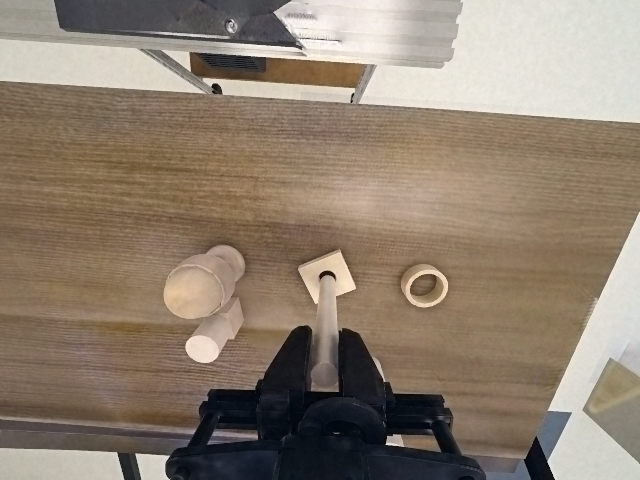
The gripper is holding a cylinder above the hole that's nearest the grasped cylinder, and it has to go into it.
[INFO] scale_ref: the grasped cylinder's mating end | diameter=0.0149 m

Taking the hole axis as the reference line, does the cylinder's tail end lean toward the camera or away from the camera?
Toward
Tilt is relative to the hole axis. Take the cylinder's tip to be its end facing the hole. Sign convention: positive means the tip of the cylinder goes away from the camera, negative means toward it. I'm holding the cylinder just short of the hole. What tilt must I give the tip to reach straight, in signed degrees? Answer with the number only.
-5
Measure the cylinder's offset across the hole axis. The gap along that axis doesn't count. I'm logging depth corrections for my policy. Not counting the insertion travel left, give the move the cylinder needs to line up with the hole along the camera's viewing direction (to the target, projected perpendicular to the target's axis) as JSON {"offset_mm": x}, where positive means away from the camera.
{"offset_mm": -3.5}
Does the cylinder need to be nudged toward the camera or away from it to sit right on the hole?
Toward it
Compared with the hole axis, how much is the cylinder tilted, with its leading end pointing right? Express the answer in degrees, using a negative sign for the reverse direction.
0
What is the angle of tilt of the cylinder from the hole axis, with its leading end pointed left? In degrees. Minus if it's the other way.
0
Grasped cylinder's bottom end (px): [327, 282]
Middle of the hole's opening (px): [327, 278]
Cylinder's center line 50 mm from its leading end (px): [327, 306]
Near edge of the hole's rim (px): [327, 270]
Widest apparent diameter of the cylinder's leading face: 15 px
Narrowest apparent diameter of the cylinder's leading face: 14 px
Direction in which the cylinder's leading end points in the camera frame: [0.03, -0.21, 0.98]
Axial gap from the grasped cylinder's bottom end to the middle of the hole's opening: 0.8 mm
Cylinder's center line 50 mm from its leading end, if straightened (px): [328, 311]
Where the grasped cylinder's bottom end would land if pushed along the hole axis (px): [327, 281]
